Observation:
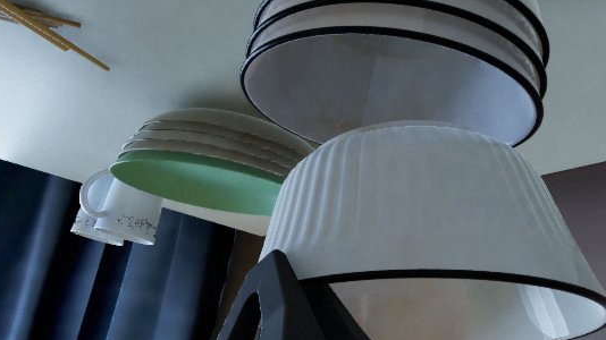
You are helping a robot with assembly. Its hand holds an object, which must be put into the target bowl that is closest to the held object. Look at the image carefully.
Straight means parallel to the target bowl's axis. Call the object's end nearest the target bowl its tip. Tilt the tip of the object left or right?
Right

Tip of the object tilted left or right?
Left

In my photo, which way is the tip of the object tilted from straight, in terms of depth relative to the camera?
Away from the camera

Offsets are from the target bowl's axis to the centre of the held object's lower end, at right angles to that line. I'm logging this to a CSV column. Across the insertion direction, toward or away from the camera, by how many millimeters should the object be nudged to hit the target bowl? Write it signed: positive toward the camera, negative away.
2.4

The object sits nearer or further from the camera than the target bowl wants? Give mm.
Further, 2.4 mm.

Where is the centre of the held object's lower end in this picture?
[399, 170]

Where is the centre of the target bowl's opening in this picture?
[378, 110]

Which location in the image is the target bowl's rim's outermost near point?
[387, 36]

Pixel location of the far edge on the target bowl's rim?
[373, 156]

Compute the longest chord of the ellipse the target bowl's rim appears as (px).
288 px

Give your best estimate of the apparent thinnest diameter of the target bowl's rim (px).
120 px

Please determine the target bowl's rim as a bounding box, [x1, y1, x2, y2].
[246, 35, 532, 160]

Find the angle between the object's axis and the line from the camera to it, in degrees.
63 deg

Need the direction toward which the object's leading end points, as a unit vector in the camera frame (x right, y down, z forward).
[0.06, -0.89, 0.46]

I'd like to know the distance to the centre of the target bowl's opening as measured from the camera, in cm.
21.8 cm

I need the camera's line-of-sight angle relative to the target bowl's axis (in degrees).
66 deg

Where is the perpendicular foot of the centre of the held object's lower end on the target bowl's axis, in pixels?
[368, 162]

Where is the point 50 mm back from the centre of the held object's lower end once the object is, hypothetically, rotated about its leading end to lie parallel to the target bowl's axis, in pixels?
[377, 301]
